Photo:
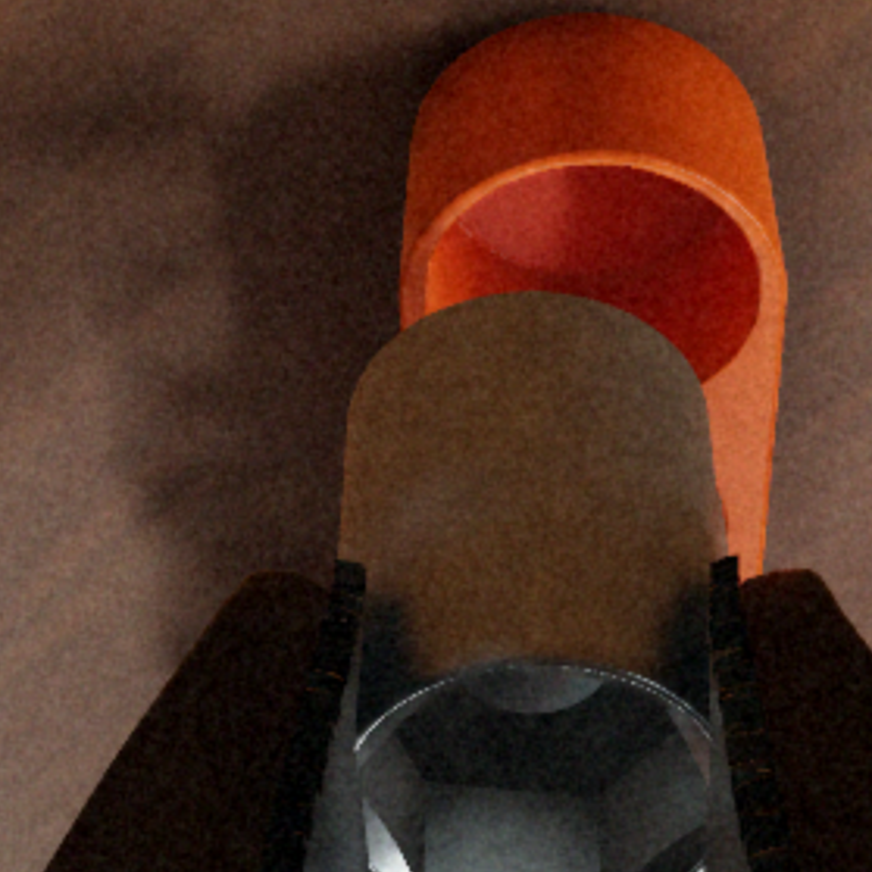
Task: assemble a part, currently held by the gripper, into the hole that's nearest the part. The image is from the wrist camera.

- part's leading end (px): (527, 423)
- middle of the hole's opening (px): (592, 295)
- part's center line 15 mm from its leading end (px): (535, 687)
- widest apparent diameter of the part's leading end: 361 px
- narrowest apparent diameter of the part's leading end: 270 px
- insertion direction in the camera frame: [0.01, -0.58, 0.82]
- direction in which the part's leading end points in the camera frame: [0.00, -0.54, 0.84]
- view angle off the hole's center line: 42 degrees
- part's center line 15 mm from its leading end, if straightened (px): (531, 699)
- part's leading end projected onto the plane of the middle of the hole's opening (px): (525, 249)

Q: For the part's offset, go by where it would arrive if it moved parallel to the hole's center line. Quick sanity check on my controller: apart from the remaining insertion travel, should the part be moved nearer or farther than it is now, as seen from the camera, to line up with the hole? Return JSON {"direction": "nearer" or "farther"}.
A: {"direction": "farther"}

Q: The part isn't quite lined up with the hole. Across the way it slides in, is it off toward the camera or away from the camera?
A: toward

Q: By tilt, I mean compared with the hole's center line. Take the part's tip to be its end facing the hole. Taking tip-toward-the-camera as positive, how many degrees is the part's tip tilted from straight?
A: -3 degrees

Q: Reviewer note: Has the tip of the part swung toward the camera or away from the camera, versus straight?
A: The tip has swung 3° away from the camera.

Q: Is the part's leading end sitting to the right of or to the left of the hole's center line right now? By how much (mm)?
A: 3.1 mm left
